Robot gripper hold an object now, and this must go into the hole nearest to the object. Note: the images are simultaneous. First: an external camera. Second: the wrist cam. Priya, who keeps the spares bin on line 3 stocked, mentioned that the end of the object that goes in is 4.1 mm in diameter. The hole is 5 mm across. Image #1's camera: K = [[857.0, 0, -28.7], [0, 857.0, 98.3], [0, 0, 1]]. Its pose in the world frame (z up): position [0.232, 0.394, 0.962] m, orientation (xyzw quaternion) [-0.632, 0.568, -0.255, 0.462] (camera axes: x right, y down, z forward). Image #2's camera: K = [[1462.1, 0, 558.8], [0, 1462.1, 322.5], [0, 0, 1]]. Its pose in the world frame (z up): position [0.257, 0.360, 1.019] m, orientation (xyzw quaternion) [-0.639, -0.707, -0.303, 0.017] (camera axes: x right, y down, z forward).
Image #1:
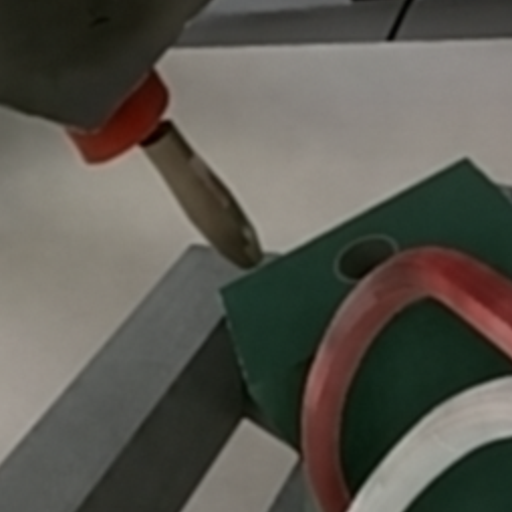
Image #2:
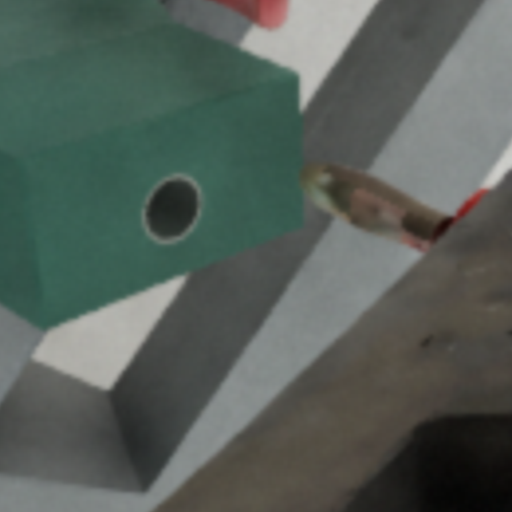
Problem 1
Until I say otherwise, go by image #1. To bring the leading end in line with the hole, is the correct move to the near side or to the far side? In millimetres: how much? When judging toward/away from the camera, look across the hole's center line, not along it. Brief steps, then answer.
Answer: Image #1: leading end at [250, 260], hole at [365, 258]
Image #2: leading end at [310, 176], hole at [173, 209]
Let g be the gap along the axis, d the offset away from image #1's camera, and s the offset to the right in image #1
s ≈ -7.9 mm
In image #1 it looks 4.1 mm out along the axis: 0.79 g + 0.61 d + 0.04 s = 4.1
In image #2 it looks -7.2 mm across the axis (down is positive): 0.71 d + 0.71 s = -7.2
Solving: g = 7.3 mm, d = -2.2 mm
=> Far side, 2.2 mm

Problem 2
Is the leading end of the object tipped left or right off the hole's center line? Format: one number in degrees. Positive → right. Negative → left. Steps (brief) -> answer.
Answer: Leading end at [250, 260]
10 mm back along its center line: [188, 173]
If it were straight, that would be at [186, 174]
The difference has a component of 1.7 px right
At about 12.52 px/mm, that's 1.7 / 12.52 = 0.1 mm
Its tail end leans asin(0.1 / 10) = 1° that way, so its leading end points left
=> -1

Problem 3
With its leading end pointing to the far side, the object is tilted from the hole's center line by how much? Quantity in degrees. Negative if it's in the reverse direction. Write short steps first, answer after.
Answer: Leading end at [250, 260]
10 mm back along its center line: [188, 173]
If it were straight, that would be at [186, 174]
The difference has a component of 0.2 px to the near side
At about 5.94 px/mm, that's 0.2 / 5.94 = 0.0 mm
Its tail end leans asin(0.0 / 10) = 0° that way
=> 0

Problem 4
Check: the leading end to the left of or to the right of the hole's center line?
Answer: Left
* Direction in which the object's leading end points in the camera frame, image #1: [0.59, 0.76, 0.27]
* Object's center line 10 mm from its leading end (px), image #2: [399, 218]
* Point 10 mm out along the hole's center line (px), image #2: [256, 252]
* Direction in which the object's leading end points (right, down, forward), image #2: [-0.76, -0.37, 0.54]
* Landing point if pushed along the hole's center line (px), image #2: [249, 148]
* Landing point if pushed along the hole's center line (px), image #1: [294, 320]
